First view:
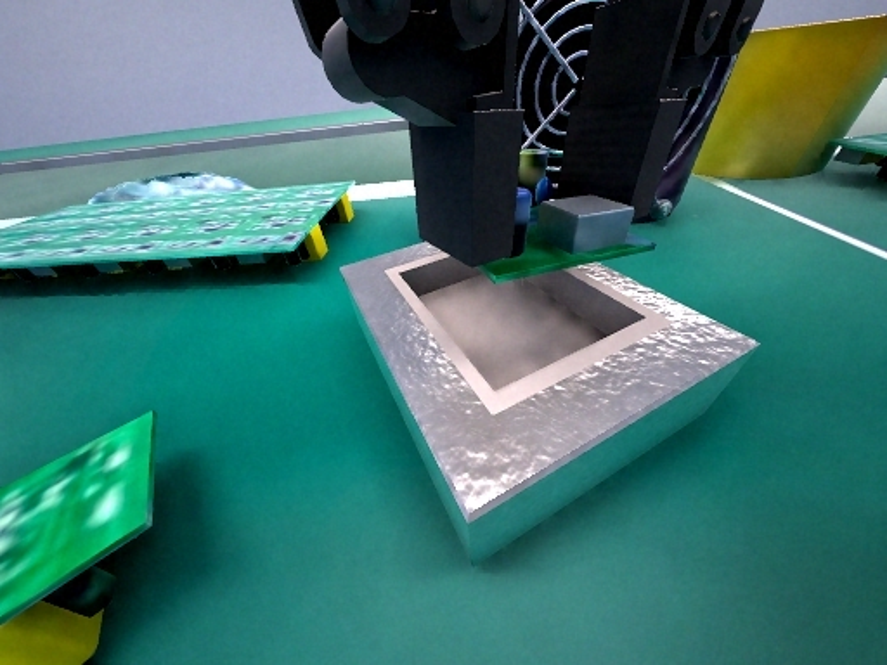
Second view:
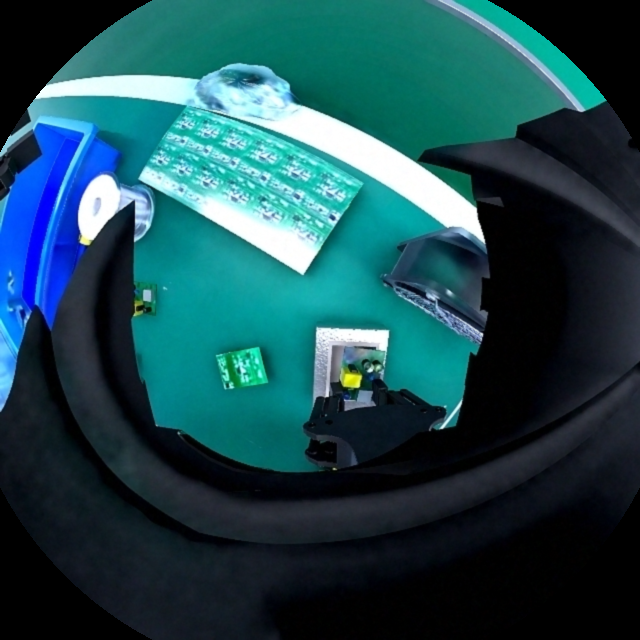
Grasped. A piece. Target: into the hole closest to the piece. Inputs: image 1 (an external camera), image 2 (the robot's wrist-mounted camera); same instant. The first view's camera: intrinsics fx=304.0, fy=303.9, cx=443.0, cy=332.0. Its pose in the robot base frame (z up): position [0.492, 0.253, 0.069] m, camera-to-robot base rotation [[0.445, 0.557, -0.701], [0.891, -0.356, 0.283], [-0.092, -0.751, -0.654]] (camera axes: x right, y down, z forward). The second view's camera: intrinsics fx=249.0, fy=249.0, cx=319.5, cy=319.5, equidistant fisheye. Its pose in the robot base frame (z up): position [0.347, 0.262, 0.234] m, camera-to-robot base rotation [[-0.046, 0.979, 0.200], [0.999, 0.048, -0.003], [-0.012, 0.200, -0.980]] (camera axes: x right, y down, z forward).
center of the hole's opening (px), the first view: (502, 291)
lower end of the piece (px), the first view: (513, 228)
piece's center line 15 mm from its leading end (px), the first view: (520, 157)
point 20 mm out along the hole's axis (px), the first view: (506, 214)
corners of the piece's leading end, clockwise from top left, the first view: (415, 212), (523, 198), (655, 250), (494, 284)
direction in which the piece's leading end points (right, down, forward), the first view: [0.03, 0.80, 0.60]
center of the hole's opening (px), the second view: (351, 372)
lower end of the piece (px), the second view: (360, 375)
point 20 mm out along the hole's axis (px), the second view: (354, 382)
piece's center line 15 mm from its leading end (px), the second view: (364, 382)
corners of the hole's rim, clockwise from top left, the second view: (332, 345), (376, 346), (369, 397), (328, 396)
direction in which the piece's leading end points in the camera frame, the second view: [-0.08, -0.16, 0.98]
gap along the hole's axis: 14.3 mm
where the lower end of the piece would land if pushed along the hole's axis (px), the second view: (358, 368)
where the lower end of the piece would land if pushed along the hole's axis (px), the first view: (510, 278)

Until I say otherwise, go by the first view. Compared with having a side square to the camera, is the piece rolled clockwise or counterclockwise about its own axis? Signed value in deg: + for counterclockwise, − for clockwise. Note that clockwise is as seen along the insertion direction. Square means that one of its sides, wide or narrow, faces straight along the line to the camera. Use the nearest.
33

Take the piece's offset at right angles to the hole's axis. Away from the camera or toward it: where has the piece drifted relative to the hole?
Away from it

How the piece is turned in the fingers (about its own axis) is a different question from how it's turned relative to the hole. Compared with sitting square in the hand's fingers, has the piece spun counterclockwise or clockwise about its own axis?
clockwise

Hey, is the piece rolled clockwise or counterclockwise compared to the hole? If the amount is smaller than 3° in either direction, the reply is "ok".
clockwise

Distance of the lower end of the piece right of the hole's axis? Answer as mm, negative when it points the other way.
1.8

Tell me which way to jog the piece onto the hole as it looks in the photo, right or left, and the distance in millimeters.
Left, 1.8 millimeters

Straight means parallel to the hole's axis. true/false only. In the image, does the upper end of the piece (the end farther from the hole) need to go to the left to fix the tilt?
true

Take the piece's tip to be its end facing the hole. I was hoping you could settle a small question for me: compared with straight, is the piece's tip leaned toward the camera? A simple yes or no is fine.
Yes
